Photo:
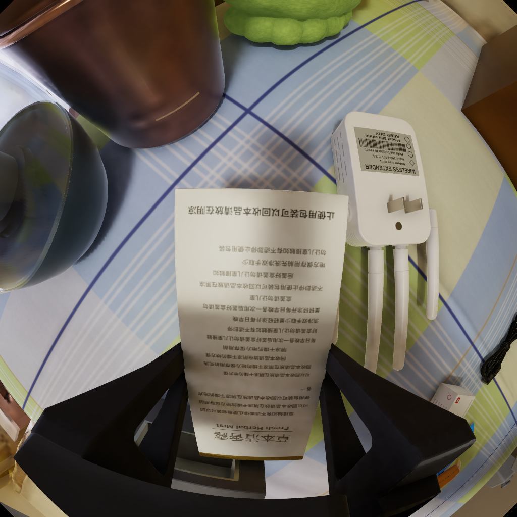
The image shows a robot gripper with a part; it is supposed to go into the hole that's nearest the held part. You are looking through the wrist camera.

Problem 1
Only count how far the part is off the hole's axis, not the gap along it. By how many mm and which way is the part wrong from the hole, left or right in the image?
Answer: 38.8 mm right

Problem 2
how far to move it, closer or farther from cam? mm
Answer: closer, 11.1 mm

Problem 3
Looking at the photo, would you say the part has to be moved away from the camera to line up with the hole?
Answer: No

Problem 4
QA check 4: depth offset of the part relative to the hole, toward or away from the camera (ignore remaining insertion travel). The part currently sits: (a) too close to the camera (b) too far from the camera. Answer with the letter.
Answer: b

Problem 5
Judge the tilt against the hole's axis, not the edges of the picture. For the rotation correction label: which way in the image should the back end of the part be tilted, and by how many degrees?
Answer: Right, 8.2°

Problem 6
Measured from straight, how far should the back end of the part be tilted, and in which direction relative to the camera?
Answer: 11.0°, away from the camera
